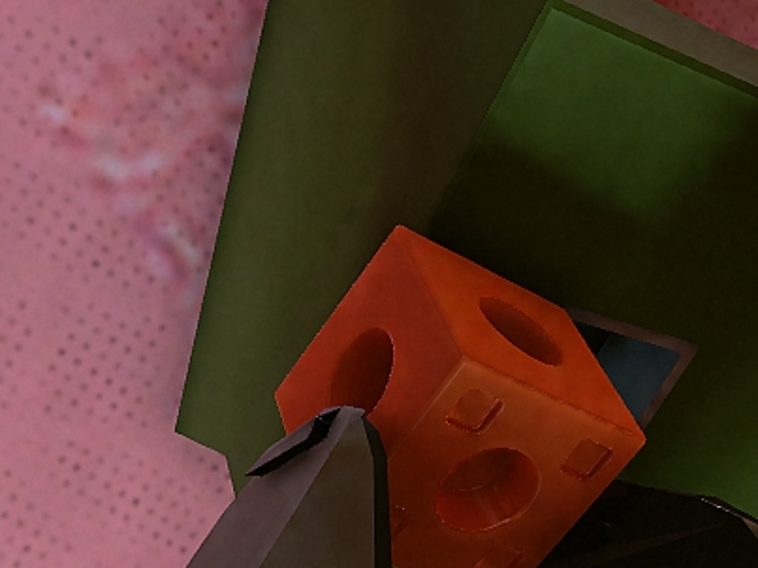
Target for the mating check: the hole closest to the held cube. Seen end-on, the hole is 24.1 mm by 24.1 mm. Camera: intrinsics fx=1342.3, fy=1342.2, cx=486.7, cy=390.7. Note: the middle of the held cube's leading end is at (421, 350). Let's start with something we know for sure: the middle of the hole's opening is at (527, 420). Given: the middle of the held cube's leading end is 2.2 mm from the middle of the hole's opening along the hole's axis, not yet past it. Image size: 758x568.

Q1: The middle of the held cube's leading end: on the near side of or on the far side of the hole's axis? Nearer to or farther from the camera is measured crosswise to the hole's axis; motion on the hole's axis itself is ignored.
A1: Near side
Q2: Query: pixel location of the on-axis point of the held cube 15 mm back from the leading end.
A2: (470, 454)
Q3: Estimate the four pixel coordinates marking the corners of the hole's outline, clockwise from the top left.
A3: (482, 293), (683, 353), (566, 527), (370, 488)
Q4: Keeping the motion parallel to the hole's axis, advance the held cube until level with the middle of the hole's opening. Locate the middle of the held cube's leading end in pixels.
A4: (415, 336)
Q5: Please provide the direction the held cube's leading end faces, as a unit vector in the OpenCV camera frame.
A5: [-0.30, -0.59, 0.75]
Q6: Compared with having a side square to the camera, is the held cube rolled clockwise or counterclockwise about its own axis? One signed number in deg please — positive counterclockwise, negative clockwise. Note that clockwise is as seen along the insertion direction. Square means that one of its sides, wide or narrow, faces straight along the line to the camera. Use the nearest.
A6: 34
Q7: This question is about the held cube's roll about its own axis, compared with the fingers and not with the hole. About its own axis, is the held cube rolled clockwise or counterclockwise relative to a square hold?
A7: Clockwise
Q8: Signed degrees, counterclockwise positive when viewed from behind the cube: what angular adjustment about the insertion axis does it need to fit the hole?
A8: +9
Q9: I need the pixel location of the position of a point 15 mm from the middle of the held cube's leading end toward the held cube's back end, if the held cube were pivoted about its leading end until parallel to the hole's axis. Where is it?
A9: (468, 455)
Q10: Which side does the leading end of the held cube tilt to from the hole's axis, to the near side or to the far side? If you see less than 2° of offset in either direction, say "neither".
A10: neither
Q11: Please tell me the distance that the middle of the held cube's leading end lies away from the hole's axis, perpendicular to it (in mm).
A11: 17.1 mm
